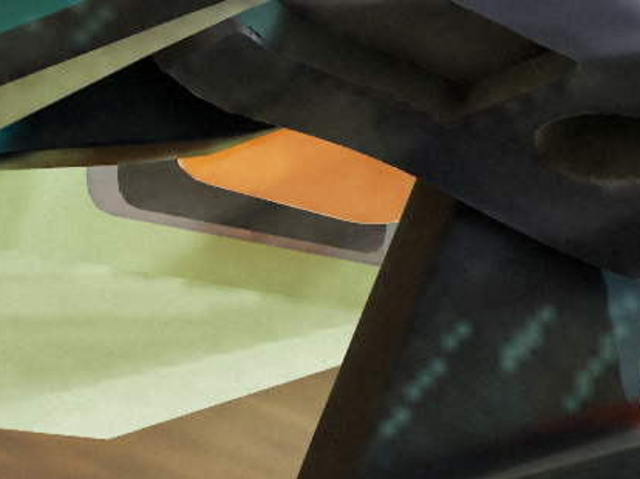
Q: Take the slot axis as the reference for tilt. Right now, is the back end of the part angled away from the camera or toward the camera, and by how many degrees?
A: Away from the camera, 3.5 degrees
